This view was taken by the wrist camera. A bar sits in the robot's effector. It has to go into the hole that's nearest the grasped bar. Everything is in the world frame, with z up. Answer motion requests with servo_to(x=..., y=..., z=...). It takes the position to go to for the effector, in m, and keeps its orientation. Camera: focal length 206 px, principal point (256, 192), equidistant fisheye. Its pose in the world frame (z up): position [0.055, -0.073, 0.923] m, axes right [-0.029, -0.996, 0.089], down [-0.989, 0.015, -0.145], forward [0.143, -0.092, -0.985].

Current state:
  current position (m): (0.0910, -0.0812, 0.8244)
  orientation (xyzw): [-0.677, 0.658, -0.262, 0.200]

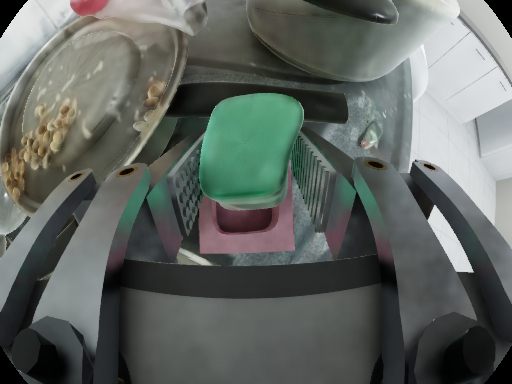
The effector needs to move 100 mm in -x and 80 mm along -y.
servo_to(x=-0.0090, y=-0.1612, z=0.8244)
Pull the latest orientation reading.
[-0.677, 0.658, -0.262, 0.200]
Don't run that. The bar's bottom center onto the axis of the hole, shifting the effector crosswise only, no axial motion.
servo_to(x=0.0786, y=-0.0783, z=0.8244)
